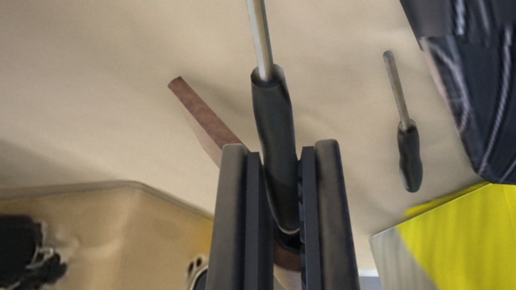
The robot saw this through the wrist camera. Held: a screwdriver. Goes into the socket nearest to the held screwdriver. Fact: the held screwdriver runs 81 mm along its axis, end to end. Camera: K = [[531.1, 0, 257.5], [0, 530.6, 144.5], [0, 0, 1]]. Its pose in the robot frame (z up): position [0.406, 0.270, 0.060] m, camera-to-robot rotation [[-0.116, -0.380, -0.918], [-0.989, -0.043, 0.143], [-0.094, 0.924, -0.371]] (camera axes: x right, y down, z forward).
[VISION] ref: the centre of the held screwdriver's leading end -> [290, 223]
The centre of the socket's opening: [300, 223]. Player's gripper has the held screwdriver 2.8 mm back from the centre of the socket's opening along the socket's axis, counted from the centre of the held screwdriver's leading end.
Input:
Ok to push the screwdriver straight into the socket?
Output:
Not yet. Tilt the screwdriver's tail end 12° down in the image, pivoting on its leading end. Shift the screwdriver 2 mm right. Then slide it straight in.
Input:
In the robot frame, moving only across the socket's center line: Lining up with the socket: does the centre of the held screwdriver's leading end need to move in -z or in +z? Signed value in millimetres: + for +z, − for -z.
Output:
-1
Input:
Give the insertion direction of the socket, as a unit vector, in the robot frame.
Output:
[-1.00, 0.00, 0.00]
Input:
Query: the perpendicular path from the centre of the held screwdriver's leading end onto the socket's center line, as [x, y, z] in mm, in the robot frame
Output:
[0.0, -2.0, -0.7]
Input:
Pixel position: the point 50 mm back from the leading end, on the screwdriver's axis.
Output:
[264, 57]
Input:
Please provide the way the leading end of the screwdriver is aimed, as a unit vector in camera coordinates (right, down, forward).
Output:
[0.12, 0.57, 0.82]
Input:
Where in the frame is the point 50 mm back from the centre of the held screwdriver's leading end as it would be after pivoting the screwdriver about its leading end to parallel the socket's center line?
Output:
[265, 125]
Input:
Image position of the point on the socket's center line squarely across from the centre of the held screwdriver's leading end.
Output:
[299, 220]
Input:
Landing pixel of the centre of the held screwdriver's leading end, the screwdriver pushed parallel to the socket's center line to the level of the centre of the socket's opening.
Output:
[290, 226]
